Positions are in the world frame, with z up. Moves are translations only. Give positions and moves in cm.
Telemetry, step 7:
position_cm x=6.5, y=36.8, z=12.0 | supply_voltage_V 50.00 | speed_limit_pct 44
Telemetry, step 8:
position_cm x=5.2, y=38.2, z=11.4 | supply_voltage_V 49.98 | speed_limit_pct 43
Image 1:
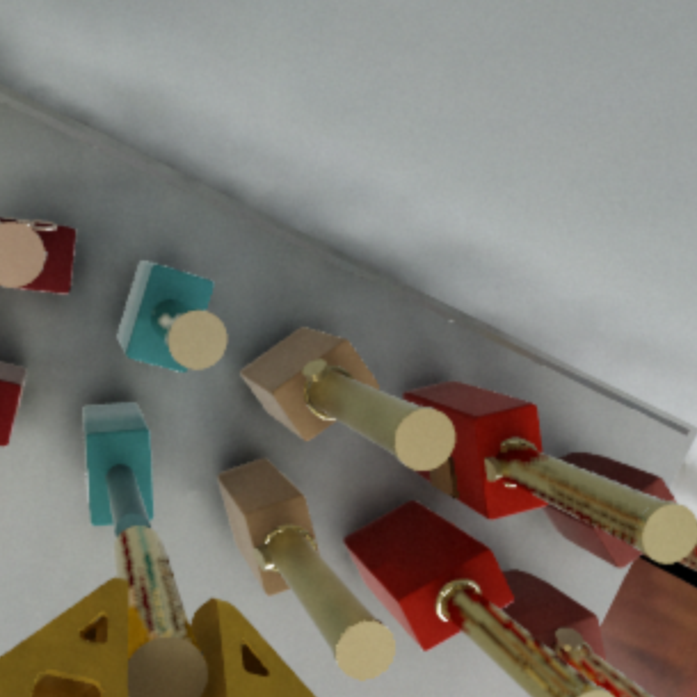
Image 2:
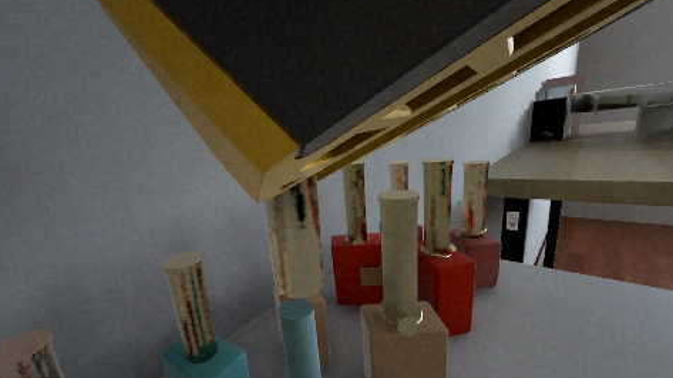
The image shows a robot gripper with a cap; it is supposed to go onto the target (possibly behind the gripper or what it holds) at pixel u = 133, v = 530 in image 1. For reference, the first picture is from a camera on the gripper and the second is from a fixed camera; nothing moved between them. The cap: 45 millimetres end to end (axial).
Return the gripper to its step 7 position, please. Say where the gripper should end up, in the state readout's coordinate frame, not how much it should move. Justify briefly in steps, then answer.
Now at x=5.2, y=38.2, z=11.4
Move by x=1.3, y=-1.4, z=0.6
x: 5.2 + 1.3 = 6.5
y: 38.2 - 1.4 = 36.8
z: 11.4 + 0.6 = 12.0
So: x=6.5, y=36.8, z=12.0
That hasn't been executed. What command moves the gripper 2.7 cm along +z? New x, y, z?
x=5.2, y=38.2, z=14.1
